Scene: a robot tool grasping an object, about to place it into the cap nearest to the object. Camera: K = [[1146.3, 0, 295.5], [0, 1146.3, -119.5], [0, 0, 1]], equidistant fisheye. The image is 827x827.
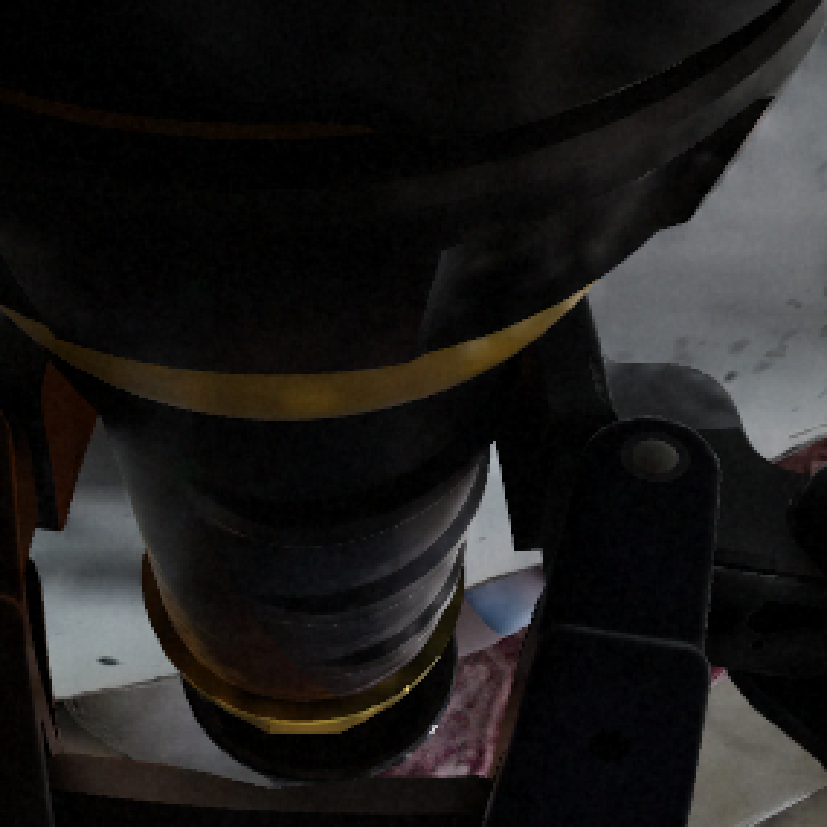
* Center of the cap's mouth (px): (319, 654)
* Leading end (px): (304, 614)
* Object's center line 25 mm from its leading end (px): (302, 572)
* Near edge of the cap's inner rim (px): (320, 770)
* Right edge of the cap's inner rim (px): (446, 649)
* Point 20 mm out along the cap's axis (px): (319, 622)
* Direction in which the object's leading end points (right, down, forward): [0.02, 0.79, 0.61]
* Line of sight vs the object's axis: 16 deg
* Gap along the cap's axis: 19 mm
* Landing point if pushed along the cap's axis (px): (305, 645)
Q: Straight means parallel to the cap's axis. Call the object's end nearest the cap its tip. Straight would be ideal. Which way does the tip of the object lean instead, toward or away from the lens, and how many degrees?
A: Away from the lens, 3°
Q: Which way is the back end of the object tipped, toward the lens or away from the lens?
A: Toward the lens
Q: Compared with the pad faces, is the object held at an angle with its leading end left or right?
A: Right
